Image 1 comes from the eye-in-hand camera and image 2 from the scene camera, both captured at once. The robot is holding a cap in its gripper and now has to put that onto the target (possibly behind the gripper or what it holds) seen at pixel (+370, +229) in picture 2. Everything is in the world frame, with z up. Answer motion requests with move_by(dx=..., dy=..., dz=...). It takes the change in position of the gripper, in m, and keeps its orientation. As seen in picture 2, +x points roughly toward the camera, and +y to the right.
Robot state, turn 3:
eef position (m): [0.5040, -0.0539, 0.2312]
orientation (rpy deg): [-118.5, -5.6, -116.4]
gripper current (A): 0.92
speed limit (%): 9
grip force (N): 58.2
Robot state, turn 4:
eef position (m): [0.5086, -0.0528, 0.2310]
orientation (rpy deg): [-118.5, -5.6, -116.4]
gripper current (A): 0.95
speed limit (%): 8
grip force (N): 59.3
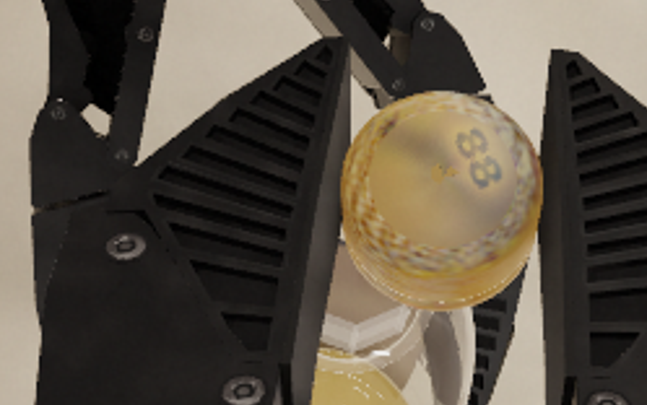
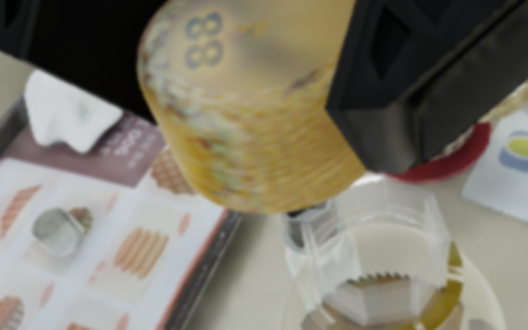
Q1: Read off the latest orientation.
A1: [-118.5, -5.6, -116.4]

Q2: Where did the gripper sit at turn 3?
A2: [0.5040, -0.0539, 0.2312]
